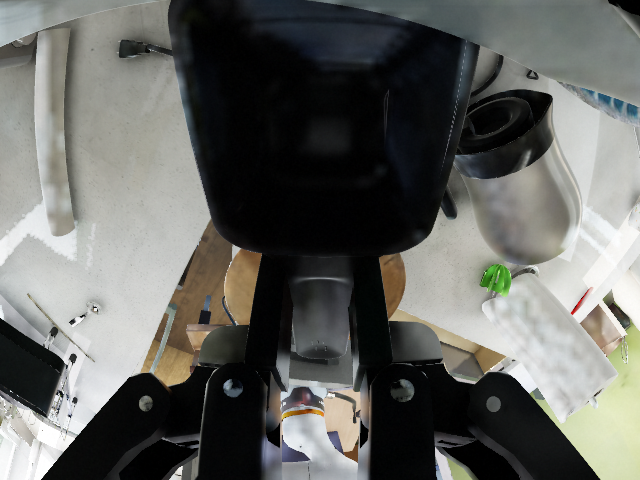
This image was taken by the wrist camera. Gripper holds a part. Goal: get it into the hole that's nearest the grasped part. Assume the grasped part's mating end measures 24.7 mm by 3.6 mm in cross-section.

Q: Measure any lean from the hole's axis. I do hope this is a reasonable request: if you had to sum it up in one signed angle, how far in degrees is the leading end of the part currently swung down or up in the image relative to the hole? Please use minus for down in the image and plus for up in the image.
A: -13°
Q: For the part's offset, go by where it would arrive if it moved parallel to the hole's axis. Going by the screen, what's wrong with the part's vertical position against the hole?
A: It's low
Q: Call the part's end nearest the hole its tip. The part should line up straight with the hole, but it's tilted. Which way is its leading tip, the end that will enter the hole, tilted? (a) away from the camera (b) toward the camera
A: a
